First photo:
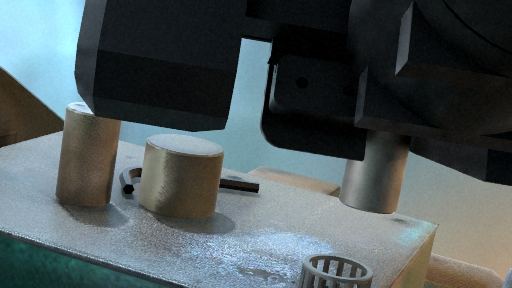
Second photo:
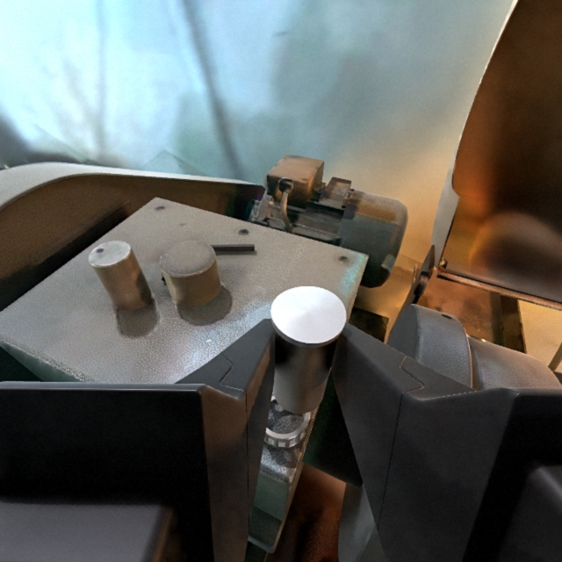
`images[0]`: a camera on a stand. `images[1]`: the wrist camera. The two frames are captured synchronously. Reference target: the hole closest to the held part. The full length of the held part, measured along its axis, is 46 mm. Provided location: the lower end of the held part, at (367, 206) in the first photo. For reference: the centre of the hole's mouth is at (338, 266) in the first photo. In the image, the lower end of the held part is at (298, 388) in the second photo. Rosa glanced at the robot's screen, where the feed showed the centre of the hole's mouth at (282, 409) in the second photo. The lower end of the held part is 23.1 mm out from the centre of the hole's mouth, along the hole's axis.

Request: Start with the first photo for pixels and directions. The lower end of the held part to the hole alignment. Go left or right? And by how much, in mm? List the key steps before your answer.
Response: Lower end at (367, 206), hole at (338, 266)
Gap along the axis ≈ 23.1 mm
Pushed straight in, it lands at (354, 269)
Its miss has a component of 16.4 px right
Scale that way ≈ 2.92 px/mm
Offset = 16.4 / 2.92 = 5.6 mm
Final answer: 5.6 mm left
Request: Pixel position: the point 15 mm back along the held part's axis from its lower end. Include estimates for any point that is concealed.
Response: (376, 163)
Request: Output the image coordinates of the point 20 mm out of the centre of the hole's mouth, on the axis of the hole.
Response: (349, 211)
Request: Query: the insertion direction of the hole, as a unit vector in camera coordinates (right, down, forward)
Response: [-0.17, 0.96, 0.22]
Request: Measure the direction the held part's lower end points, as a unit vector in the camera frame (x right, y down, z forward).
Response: [-0.18, 0.97, 0.17]
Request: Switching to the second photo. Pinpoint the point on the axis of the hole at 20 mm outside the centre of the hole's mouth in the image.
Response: (283, 390)
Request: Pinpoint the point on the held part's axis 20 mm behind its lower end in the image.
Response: (302, 360)
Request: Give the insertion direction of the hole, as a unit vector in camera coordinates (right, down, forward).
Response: [-0.02, 0.69, 0.72]
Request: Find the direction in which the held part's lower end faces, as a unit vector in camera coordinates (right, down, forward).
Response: [-0.02, 0.73, 0.68]
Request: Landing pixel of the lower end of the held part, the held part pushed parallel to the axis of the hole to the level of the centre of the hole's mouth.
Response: (295, 411)
